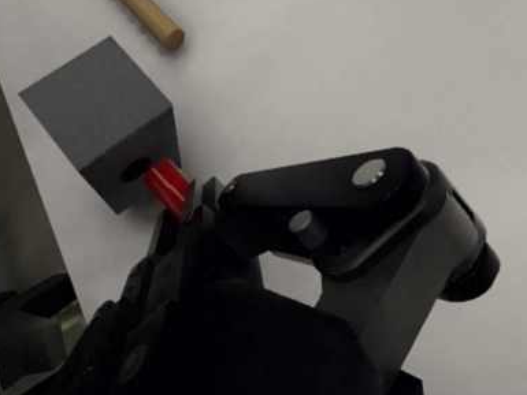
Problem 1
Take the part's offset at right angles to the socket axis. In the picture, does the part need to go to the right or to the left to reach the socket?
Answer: It needs to go to the left.

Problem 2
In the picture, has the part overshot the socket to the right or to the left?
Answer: It has overshot to the right.

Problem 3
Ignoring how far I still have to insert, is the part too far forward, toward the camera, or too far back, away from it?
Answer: It's too far back.

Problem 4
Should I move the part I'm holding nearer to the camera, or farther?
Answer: I should move it nearer.
